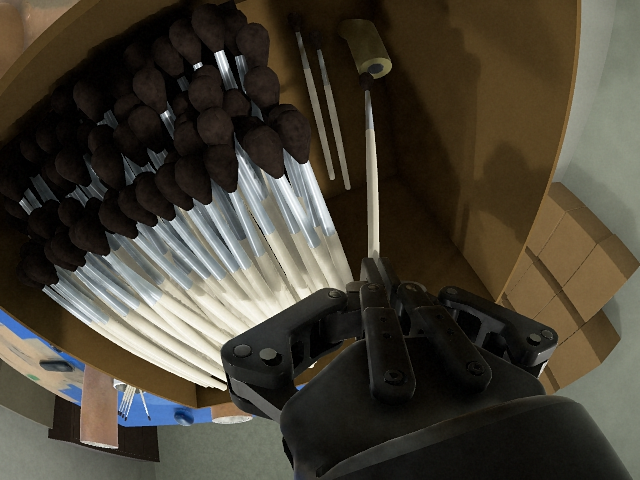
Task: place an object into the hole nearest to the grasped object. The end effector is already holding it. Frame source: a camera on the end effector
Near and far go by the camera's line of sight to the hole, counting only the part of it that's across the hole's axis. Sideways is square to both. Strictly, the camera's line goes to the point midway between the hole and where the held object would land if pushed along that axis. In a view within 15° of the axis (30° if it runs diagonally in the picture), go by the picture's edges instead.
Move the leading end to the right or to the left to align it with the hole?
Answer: right

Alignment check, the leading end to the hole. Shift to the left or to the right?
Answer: right

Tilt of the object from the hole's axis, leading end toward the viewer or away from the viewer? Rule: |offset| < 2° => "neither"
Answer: away

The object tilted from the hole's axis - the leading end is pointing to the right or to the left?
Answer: right

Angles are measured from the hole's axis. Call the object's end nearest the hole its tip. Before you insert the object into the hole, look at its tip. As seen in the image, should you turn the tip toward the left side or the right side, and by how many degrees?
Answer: The left side, 10 degrees

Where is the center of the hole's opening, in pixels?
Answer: [375, 68]

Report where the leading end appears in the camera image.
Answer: [365, 74]

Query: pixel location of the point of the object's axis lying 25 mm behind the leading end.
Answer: [367, 96]

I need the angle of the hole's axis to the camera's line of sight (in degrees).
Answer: 53

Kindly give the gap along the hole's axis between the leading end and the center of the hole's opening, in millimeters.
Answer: 3.7

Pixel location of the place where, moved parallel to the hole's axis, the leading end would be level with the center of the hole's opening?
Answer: [364, 71]

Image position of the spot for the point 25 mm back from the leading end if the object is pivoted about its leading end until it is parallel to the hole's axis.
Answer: [374, 98]
